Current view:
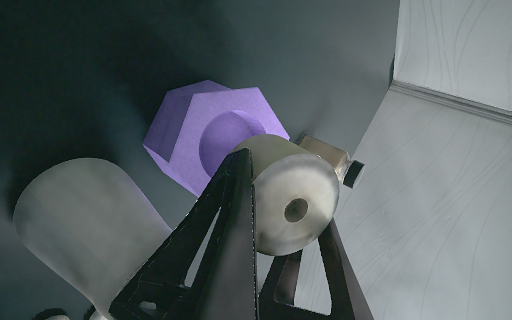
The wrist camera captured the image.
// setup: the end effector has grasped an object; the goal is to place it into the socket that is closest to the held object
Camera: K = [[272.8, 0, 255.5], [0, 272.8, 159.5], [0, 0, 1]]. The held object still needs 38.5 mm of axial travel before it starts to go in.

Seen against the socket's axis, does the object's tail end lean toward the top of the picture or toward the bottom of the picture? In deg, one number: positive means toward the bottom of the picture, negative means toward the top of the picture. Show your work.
Leading end at (261, 177)
30 mm back along its center line: (289, 203)
If it were straight, that would be at (294, 191)
The difference has a component of 13.2 px toward the bottom of the picture
At about 2.21 px/mm, that's 13.2 / 2.21 = 6.0 mm
Its tail end leans asin(6.0 / 30) = 12° that way, so its leading end points toward the top of the picture
=> 12
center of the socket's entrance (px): (236, 148)
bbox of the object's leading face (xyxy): [217, 133, 300, 217]
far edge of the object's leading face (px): (295, 188)
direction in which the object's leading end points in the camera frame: [-0.40, -0.34, 0.85]
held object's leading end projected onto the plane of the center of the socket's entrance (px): (233, 166)
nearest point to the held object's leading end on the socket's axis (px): (265, 157)
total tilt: 11°
